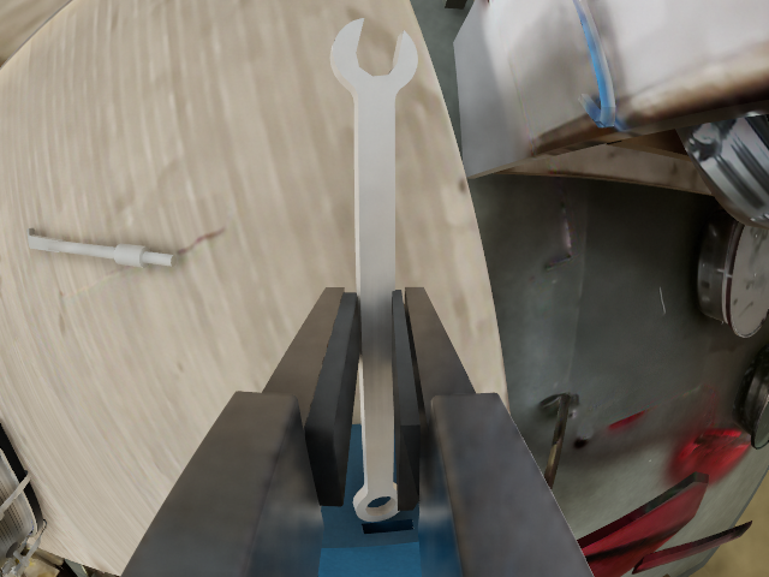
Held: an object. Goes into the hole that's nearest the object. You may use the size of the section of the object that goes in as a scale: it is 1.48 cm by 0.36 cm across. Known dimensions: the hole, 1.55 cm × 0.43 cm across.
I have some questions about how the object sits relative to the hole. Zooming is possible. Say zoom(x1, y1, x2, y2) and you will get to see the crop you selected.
zoom(280, 367, 490, 577)
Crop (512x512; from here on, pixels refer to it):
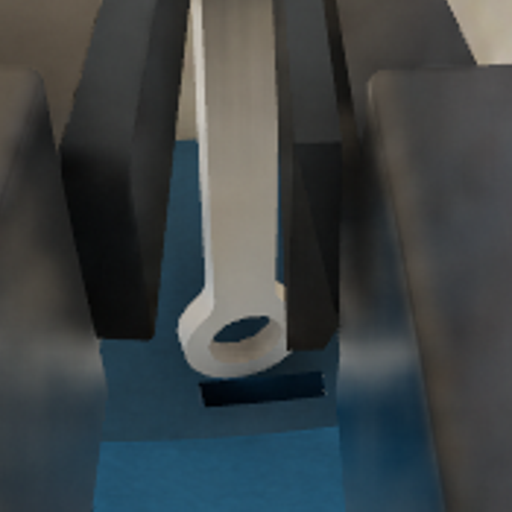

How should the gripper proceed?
Tilt the object's tail end 5.3 deg left and 3.6 deg to the far side, pivoting on its leading end. Roll it 15.1 deg clockwise, as seen from its tail end. Shift the object 1.7 mm right and 3.6 mm to the near side. Then push it straight in.
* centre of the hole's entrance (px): (260, 389)
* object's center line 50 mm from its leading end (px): (233, 37)
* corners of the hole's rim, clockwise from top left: (198, 382), (322, 370), (325, 395), (198, 407)
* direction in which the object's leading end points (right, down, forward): [0.01, 0.96, 0.27]
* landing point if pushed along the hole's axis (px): (243, 371)
